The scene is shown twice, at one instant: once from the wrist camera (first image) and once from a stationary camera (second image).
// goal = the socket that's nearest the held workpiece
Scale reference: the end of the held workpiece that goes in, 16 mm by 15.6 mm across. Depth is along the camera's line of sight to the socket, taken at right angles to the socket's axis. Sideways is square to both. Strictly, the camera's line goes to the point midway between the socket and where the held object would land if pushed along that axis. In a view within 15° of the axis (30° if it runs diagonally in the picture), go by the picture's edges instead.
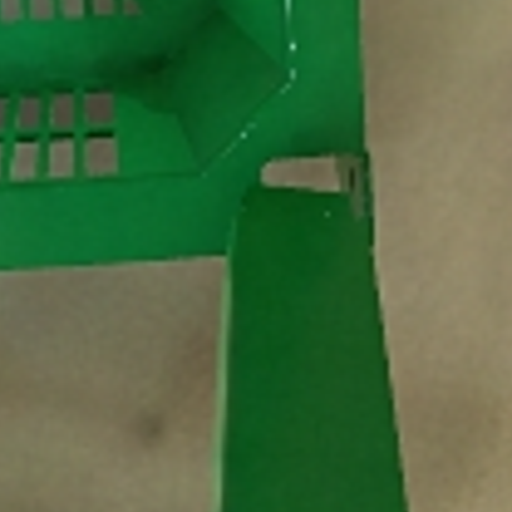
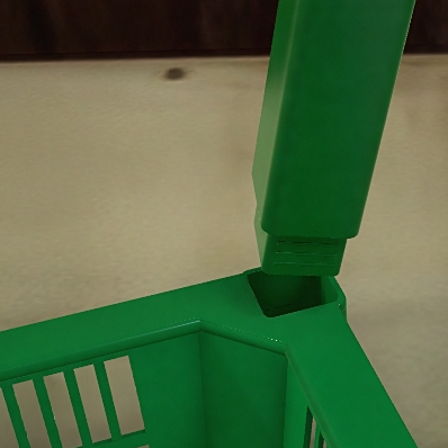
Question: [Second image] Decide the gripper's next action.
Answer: Swing the held workpiece's rear end 13° left and 4° away from the camera, pivoting on its leading end. Twist it 10° counterclockwise, as seen from its rear end. Move the held workpiece 2 mm left and 5 mm away from the camera. Then guide it straight in.
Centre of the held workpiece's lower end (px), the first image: [291, 233]
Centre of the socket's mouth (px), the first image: [314, 206]
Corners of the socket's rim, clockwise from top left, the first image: [260, 161], [362, 153], [366, 250], [266, 259]
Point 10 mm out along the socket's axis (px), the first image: [323, 223]
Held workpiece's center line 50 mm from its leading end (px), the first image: [297, 423]
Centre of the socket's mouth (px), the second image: [292, 286]
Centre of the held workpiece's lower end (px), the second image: [296, 250]
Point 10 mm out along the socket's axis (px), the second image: [288, 248]
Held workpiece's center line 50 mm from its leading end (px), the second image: [341, 26]
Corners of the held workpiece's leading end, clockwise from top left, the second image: [253, 224], [328, 227], [340, 277], [262, 274]
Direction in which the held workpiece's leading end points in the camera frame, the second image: [-0.20, 0.72, 0.66]
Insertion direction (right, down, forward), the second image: [0.02, 0.77, 0.64]
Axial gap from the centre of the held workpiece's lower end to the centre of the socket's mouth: 13 mm
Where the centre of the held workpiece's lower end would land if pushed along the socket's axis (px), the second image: [300, 301]
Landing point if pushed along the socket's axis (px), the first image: [280, 210]
